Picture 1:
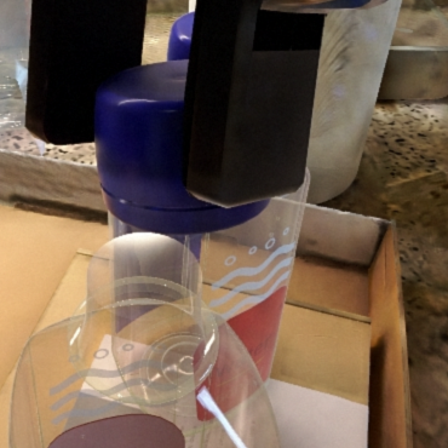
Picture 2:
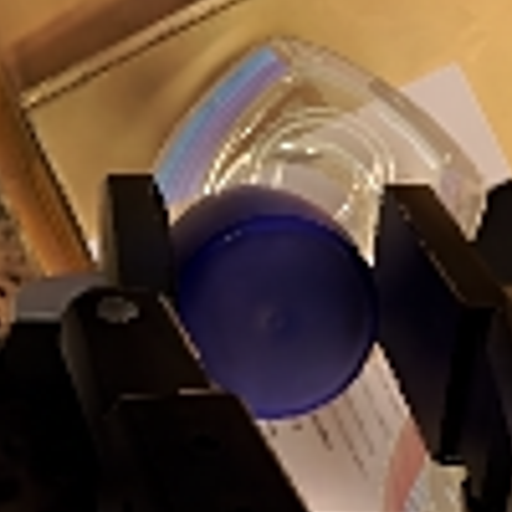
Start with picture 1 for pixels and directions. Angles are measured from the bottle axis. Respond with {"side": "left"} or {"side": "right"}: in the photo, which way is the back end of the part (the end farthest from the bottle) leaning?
{"side": "left"}
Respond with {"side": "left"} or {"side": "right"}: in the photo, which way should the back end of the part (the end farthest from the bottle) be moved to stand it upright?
{"side": "right"}
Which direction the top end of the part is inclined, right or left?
It is inclined to the left.
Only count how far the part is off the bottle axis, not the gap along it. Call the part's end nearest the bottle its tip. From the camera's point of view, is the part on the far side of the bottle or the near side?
The far side
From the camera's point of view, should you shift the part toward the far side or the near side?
The near side
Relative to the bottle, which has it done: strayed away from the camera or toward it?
away
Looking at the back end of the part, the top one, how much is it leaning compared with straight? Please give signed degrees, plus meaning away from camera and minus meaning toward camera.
+15°
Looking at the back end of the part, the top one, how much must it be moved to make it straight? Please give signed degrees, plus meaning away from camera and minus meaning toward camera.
-15°
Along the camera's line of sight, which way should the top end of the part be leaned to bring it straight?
Toward the camera
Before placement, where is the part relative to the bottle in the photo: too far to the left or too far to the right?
It's too far to the right.
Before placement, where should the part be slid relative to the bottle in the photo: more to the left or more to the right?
It should be slid more to the left.
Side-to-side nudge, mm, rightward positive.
-7.3 mm
